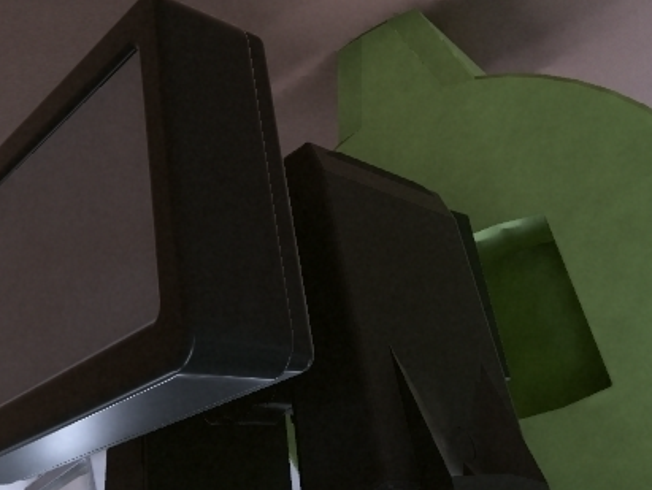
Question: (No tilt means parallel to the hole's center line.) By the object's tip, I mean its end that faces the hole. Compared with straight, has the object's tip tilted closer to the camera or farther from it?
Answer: Closer to the camera.

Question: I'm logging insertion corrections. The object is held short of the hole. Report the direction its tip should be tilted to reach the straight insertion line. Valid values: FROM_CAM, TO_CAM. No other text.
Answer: FROM_CAM

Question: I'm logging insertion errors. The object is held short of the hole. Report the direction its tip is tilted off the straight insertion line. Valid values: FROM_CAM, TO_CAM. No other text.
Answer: TO_CAM

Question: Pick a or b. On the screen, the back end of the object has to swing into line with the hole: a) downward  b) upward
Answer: a

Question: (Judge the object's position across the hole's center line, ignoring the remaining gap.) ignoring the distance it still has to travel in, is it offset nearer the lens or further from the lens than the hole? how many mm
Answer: further from the lens, 7.3 mm

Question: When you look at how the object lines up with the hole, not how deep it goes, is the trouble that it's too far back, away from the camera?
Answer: Yes

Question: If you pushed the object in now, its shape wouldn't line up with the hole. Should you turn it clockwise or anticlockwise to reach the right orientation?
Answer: Turn it anticlockwise.

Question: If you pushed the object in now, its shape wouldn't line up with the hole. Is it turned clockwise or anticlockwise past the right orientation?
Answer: It's turned clockwise past it.
